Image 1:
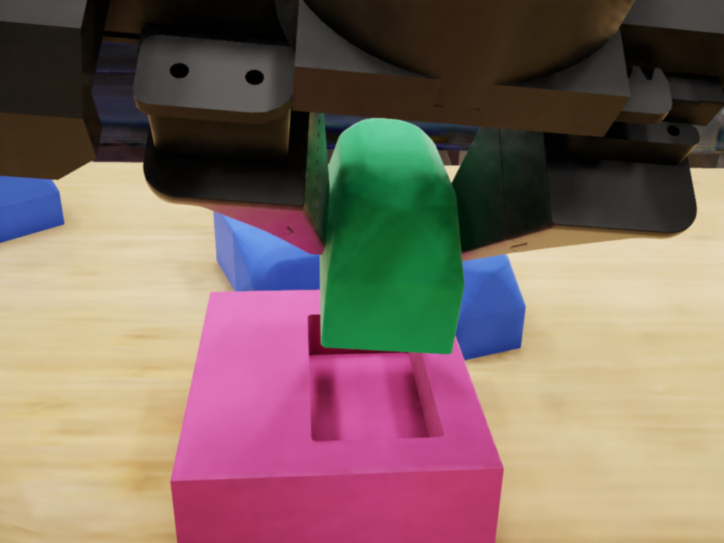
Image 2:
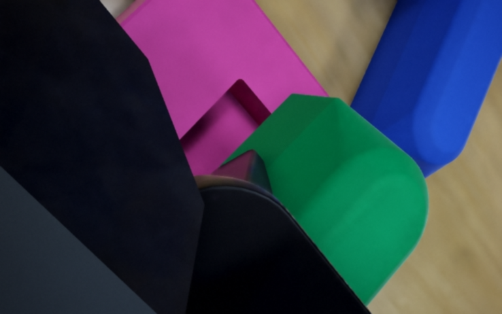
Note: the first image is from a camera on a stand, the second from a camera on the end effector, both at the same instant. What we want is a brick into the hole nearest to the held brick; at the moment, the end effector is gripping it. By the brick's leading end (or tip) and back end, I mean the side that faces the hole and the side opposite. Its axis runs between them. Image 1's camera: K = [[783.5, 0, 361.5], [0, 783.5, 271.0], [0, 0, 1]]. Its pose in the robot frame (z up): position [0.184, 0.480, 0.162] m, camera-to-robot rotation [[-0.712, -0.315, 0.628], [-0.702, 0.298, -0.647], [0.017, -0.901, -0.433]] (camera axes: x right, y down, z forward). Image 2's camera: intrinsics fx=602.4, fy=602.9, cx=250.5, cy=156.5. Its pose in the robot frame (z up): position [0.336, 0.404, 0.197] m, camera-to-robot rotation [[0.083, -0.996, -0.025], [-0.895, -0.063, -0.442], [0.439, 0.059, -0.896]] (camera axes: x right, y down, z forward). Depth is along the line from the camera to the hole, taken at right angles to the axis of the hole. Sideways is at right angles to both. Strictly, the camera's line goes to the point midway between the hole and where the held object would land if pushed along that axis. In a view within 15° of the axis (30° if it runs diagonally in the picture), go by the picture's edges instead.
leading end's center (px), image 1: [377, 286]
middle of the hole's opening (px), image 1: [367, 368]
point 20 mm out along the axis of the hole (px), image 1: [369, 307]
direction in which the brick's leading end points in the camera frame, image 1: [-0.10, 0.88, 0.46]
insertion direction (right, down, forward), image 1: [-0.02, 0.90, 0.43]
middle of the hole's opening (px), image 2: [201, 199]
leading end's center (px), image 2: [241, 227]
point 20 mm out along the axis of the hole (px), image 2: [230, 209]
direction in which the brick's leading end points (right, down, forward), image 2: [-0.46, -0.15, 0.88]
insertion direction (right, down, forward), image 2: [-0.44, -0.06, 0.90]
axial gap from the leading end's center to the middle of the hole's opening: 0.0281 m
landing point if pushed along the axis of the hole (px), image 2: [200, 211]
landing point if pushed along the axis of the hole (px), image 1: [375, 373]
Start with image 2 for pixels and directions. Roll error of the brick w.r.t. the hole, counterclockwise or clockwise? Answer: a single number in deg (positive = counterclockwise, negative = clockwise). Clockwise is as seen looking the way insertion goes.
-1
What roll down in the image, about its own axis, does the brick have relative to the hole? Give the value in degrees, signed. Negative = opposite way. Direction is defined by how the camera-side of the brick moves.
-1
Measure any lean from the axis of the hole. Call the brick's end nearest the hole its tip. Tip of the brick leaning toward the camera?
Yes
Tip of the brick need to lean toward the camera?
No
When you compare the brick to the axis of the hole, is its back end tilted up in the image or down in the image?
down
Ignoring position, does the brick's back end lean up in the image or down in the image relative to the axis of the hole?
down
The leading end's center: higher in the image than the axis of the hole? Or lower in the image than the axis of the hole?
lower
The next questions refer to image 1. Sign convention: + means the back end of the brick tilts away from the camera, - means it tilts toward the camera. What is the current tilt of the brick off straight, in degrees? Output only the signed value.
-2
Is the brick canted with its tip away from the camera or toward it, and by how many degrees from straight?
Tip away from the camera, 2°
